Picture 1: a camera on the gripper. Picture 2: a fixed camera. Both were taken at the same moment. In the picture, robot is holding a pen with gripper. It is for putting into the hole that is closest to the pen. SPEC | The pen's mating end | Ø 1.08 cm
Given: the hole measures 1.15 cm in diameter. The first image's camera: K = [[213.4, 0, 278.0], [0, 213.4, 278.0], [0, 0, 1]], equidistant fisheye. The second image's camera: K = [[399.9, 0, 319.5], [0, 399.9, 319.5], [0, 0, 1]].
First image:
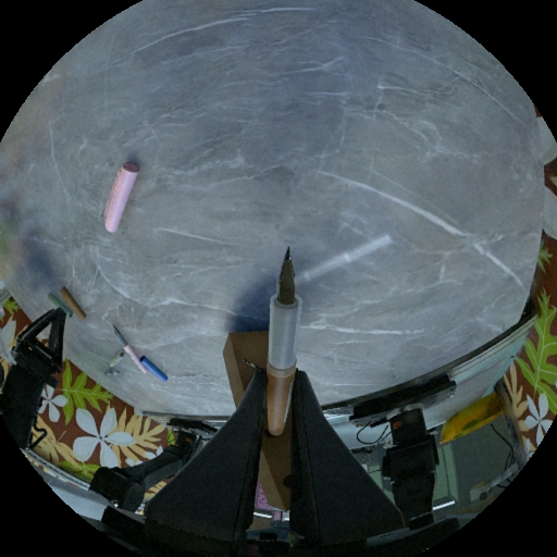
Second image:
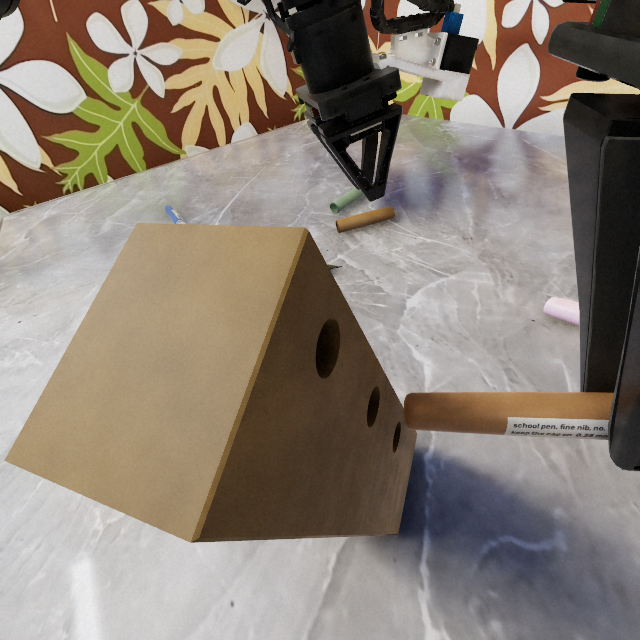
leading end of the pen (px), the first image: [276, 430]
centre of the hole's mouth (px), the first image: [272, 431]
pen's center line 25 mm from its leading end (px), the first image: [277, 416]
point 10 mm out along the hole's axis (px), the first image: [277, 428]
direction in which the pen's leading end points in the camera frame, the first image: [-0.04, 0.87, 0.48]
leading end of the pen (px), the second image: [404, 410]
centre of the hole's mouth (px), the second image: [373, 406]
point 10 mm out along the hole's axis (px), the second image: [409, 414]
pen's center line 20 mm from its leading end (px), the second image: [482, 412]
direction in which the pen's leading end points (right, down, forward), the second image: [-1.00, -0.01, 0.08]
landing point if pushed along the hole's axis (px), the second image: [373, 404]
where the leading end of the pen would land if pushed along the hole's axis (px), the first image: [271, 432]
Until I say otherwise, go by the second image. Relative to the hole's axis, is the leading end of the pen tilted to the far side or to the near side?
near side
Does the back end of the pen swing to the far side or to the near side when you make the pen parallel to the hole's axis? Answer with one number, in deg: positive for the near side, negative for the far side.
18
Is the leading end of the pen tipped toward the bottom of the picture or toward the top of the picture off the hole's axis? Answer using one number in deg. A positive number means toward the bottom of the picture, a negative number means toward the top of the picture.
10
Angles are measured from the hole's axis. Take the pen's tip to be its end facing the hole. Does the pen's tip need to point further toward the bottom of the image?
No
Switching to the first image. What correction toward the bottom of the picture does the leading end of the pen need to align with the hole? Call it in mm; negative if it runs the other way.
-0.8
